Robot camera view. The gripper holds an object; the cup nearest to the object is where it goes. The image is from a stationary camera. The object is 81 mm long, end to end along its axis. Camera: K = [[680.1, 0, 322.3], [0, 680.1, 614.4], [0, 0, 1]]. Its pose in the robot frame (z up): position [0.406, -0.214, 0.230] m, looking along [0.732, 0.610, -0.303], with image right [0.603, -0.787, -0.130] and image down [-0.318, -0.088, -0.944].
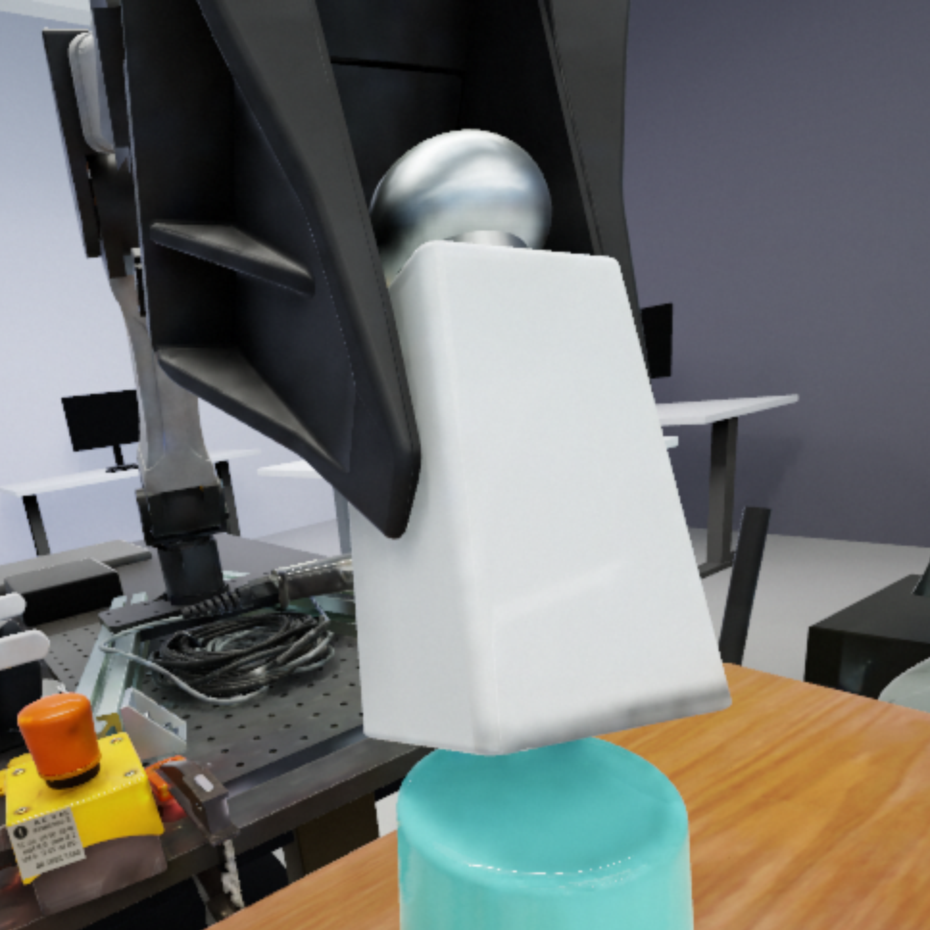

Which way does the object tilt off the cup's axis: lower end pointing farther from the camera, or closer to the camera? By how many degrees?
Closer, 21°
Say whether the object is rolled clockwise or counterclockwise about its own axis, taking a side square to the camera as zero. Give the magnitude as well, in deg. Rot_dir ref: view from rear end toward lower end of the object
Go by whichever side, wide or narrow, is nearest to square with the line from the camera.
Counterclockwise, 35°
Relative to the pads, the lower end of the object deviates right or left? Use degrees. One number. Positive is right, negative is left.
0
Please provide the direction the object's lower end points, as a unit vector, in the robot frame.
[-0.28, -0.23, -0.93]
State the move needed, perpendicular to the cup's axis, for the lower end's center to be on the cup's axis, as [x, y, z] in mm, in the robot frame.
[0.0, -0.1, 0.0]
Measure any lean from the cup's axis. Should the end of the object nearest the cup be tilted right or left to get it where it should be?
left
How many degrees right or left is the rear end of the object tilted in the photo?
6° left.
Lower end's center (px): [529, 724]
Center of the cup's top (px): [532, 789]
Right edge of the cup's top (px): [684, 794]
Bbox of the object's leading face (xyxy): [360, 703, 741, 759]
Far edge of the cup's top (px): [530, 724]
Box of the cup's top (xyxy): [397, 725, 686, 882]
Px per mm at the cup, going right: 7.5
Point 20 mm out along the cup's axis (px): [527, 656]
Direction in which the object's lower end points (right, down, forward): [0.13, 0.99, -0.07]
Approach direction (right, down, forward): [0.13, 0.94, 0.30]
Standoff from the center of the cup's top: 10.0 mm
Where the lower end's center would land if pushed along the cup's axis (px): [531, 789]
